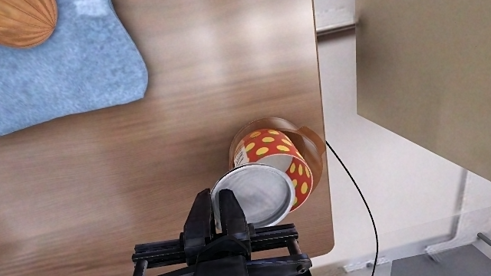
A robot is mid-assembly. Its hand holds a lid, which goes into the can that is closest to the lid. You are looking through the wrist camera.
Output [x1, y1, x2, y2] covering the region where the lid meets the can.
[130, 56, 350, 276]
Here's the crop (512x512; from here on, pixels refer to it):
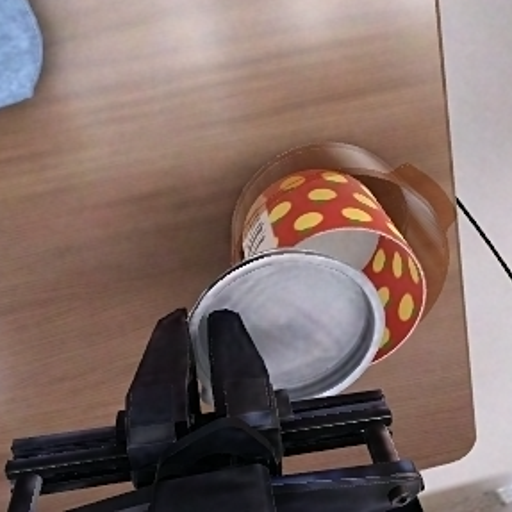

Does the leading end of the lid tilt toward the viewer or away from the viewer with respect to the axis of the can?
Toward

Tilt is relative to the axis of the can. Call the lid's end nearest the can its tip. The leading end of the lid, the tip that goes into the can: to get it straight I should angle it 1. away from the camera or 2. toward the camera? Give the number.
1

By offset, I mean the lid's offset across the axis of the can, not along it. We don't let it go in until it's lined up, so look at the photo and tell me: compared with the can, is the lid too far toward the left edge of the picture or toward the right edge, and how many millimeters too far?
Toward the left edge, 21.0 mm

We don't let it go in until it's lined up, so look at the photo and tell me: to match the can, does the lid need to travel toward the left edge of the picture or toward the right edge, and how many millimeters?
Toward the right edge, 21.0 mm

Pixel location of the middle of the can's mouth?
x=341, y=304

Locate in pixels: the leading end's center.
x=282, y=319

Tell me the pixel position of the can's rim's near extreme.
x=320, y=233

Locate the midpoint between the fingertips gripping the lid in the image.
x=200, y=331

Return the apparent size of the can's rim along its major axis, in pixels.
170 px

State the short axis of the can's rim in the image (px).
138 px

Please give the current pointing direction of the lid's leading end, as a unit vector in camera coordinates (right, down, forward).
[-0.15, -0.46, 0.87]

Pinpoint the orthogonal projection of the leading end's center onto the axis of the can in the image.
x=345, y=313

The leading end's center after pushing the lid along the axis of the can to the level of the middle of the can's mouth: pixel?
x=280, y=310
